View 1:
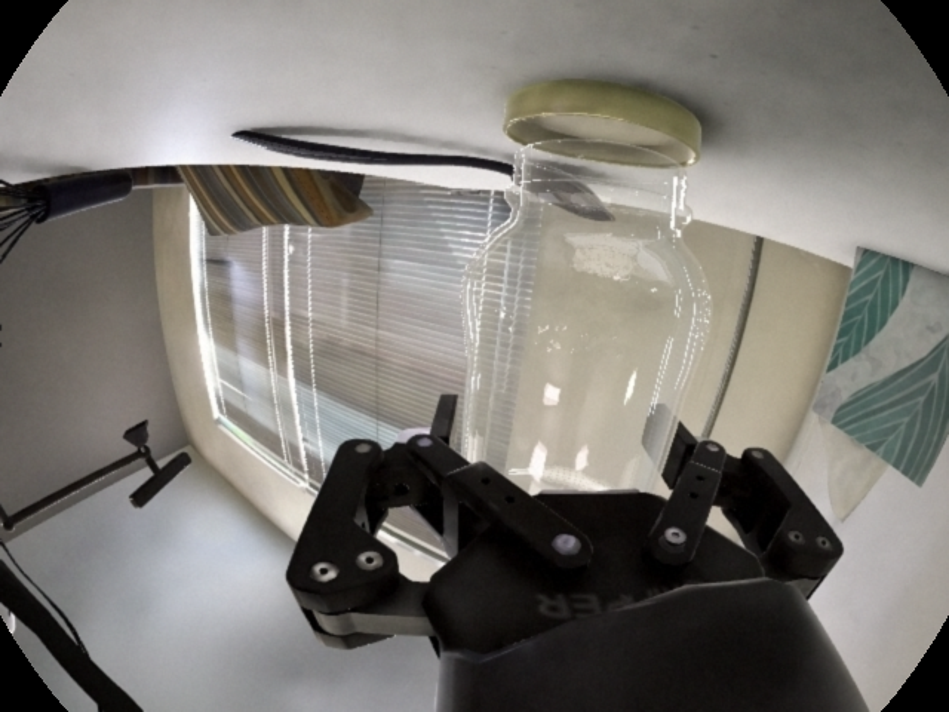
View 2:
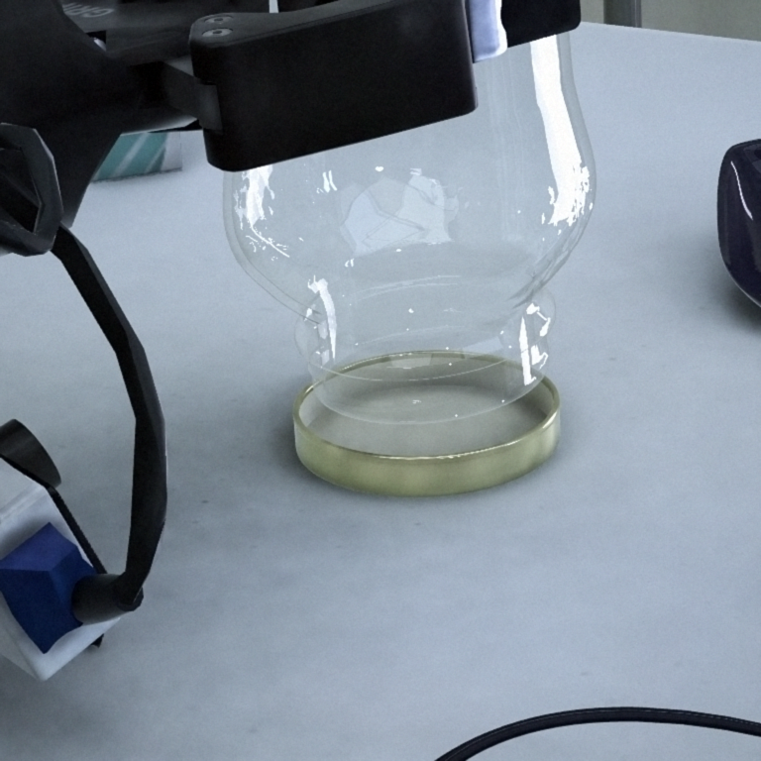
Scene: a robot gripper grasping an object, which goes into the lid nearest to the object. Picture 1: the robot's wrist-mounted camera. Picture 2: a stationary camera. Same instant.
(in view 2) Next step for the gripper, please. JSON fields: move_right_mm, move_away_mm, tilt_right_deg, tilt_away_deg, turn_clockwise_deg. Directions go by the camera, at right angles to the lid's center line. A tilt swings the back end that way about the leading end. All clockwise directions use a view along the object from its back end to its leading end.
{"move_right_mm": -1.6, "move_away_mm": -2.7, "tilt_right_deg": 4, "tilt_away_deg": 1, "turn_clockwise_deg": 0}
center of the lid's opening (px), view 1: [601, 144]
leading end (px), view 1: [601, 163]
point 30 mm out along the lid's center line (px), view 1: [591, 230]
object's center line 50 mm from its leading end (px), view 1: [588, 305]
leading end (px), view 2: [431, 375]
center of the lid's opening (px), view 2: [426, 401]
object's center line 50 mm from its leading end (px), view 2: [408, 185]
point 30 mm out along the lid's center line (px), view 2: [420, 288]
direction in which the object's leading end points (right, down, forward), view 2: [0.12, 0.91, 0.40]
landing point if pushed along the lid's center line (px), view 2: [432, 397]
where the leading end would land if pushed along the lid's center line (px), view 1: [602, 147]
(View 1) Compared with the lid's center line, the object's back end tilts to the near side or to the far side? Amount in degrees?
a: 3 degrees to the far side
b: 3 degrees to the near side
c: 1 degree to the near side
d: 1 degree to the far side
b
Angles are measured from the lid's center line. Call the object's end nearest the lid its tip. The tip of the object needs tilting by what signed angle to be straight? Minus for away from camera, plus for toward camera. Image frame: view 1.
+3°
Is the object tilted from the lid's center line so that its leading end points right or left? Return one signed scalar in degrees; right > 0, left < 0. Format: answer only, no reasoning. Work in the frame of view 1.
-2
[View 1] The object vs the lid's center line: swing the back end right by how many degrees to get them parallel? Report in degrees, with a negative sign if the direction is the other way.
-2
